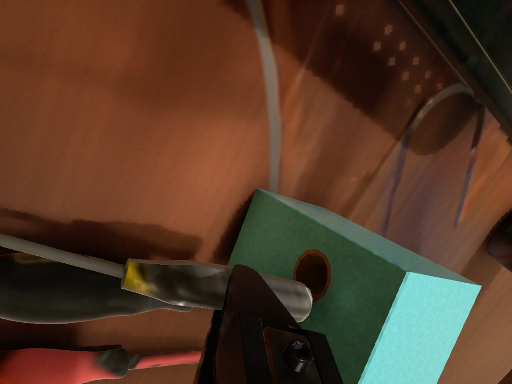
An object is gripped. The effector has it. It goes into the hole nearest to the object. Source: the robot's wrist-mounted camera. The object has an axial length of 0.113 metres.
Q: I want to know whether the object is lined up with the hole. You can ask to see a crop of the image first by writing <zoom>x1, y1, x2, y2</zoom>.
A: <zoom>170, 124, 430, 384</zoom>
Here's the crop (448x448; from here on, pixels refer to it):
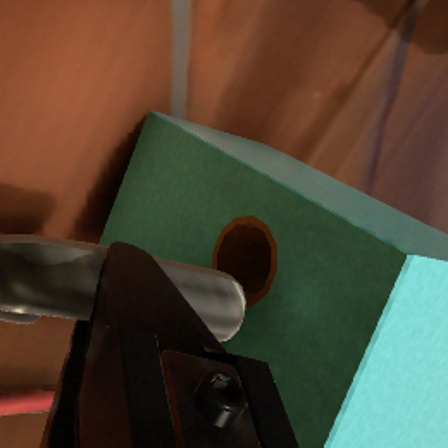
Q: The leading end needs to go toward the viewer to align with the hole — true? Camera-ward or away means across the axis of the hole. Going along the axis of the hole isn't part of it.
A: No
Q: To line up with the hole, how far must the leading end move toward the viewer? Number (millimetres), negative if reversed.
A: -6
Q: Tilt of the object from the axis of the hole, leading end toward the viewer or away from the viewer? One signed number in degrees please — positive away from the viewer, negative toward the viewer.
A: -12
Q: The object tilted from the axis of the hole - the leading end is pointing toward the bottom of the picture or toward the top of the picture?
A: Down
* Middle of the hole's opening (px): x=243, y=260
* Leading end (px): x=232, y=310
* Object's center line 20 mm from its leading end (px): x=134, y=290
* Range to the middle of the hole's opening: 13.8 cm
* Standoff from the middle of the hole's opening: 8 mm
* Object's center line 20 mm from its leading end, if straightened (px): x=146, y=302
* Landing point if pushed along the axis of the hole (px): x=263, y=312
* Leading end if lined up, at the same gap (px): x=212, y=256
